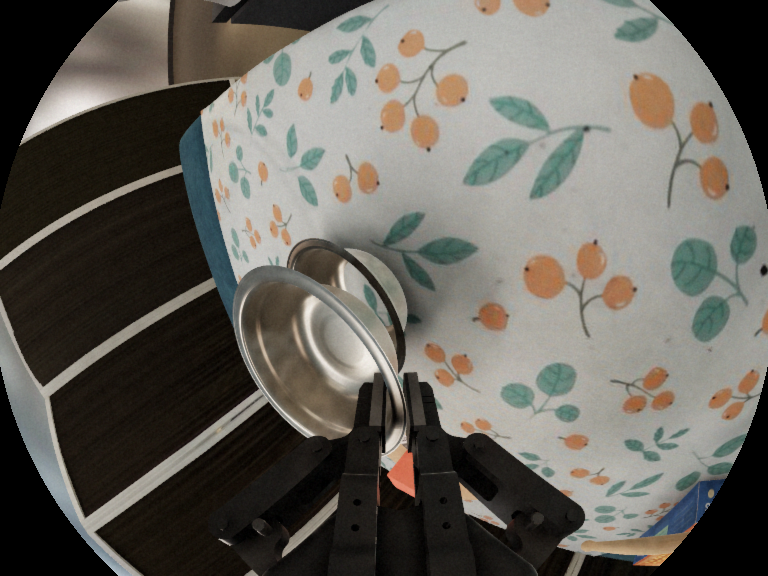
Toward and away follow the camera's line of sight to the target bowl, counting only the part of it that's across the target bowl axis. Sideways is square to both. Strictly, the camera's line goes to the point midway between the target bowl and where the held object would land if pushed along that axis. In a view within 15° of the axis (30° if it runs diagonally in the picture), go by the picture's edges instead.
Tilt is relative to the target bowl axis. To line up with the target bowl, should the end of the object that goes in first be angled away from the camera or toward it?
toward
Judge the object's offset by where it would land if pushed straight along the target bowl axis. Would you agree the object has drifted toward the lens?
Yes
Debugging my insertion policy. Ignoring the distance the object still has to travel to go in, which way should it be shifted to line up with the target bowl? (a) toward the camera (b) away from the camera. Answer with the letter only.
b
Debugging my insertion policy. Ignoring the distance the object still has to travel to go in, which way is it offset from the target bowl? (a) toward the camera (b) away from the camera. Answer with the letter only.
a
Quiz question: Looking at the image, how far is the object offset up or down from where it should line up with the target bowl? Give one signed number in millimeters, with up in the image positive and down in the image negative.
-18.2 mm
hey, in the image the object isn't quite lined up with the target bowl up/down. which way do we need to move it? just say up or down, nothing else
up
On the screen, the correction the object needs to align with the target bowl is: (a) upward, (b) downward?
(a) upward
